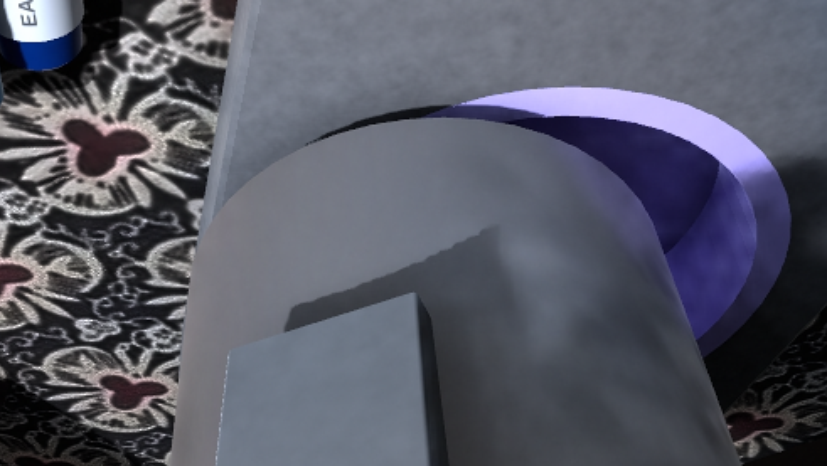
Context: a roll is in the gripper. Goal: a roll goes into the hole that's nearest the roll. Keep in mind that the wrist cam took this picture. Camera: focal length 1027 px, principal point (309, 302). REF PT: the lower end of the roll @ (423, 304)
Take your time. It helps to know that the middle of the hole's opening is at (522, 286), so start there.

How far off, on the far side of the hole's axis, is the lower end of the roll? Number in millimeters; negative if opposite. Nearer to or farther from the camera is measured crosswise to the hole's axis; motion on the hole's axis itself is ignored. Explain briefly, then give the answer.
Leading end at (423, 304), hole at (522, 286)
Gap along the axis ≈ 8.4 mm
Pushed straight in, it lands at (419, 266)
Its miss has a component of 35.6 px toward the camera
Scale that way ≈ 3.59 px/mm
Offset = 35.6 / 3.59 = 9.9 mm
=> -9.9
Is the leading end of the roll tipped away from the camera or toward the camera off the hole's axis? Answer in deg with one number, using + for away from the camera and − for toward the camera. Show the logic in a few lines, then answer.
If it were straight, the roll would be seen about 52° from end-on
It's seen about 48° from end-on
Its tail end leans 52 - 48 = 4° toward the camera, so its leading end points away from the camera
=> 4
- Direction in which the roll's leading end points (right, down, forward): [-0.01, -0.74, 0.68]
